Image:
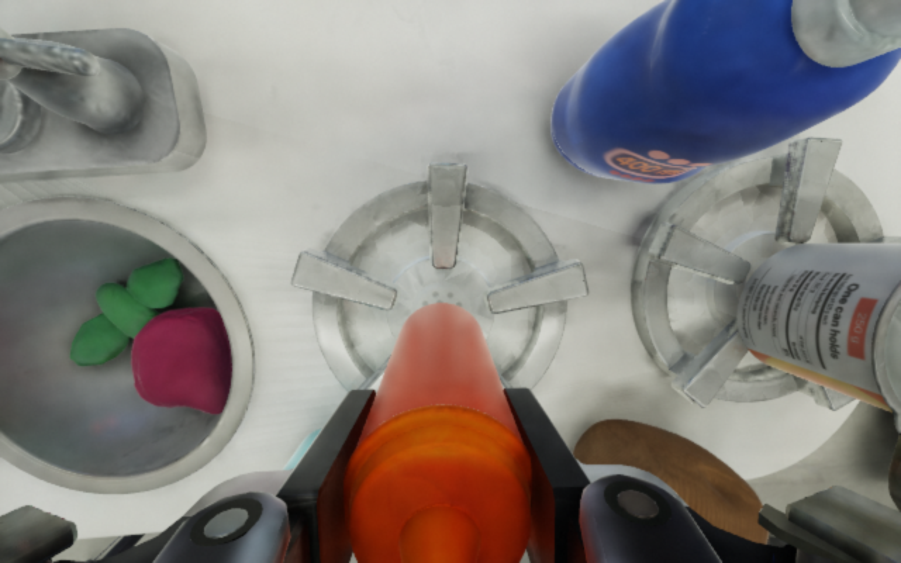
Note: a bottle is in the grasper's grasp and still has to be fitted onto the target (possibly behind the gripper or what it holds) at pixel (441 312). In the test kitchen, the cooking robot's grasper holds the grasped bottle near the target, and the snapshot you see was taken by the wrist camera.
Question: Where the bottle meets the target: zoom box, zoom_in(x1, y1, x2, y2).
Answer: zoom_in(220, 153, 630, 563)
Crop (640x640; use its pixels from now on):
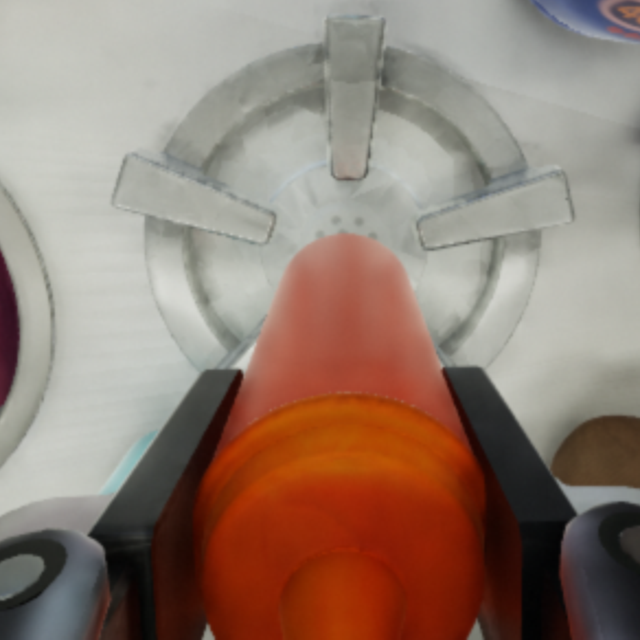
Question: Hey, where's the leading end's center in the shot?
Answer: (345, 297)
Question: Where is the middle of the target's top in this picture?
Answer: (345, 249)
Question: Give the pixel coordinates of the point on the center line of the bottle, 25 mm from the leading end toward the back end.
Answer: (344, 332)
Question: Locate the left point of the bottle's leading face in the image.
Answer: (278, 299)
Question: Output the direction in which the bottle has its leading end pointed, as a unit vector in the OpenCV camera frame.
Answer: [-0.02, -0.13, 0.99]
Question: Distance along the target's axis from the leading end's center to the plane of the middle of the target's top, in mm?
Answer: Unclear from nearly end-on: probably 26 to 45 mm. A side view would help.
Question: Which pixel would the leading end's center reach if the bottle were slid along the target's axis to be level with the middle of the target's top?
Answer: (344, 264)
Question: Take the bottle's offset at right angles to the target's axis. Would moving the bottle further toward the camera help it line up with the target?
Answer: Yes
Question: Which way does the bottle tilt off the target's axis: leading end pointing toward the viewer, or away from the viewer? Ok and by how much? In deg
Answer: 2 deg away
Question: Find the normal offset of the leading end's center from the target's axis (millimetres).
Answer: 5.1
